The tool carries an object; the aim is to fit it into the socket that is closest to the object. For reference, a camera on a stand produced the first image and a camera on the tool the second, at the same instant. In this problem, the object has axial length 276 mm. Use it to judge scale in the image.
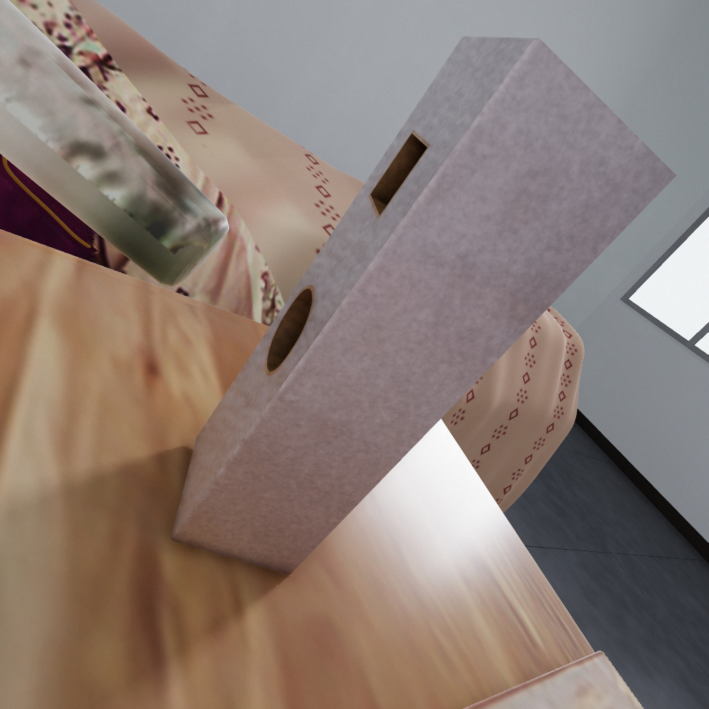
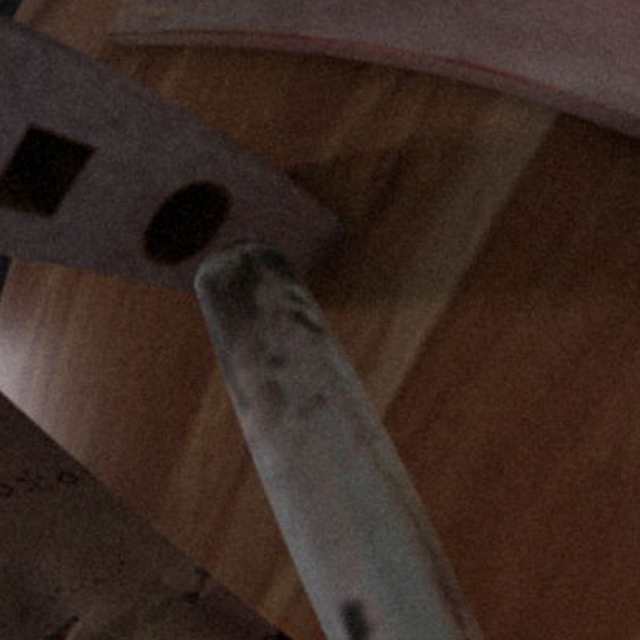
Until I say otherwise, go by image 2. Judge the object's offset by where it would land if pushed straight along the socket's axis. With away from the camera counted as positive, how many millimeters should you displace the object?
9.9 mm
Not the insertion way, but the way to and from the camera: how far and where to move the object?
9.9 mm farther from the camera
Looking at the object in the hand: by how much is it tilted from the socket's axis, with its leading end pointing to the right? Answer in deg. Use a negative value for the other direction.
+15
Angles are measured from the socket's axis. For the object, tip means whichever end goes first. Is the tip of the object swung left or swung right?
It's swung right.
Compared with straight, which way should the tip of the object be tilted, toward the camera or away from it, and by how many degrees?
Toward the camera, 7°
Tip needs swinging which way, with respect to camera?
Toward the camera.
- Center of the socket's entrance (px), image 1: [288, 329]
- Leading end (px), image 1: [203, 259]
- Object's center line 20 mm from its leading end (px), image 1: [138, 200]
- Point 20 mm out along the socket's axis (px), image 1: [225, 296]
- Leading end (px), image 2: [238, 263]
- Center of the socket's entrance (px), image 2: [187, 224]
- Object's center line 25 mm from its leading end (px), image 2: [272, 340]
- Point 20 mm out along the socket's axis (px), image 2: [226, 263]
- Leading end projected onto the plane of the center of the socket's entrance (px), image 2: [176, 203]
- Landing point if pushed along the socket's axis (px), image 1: [305, 313]
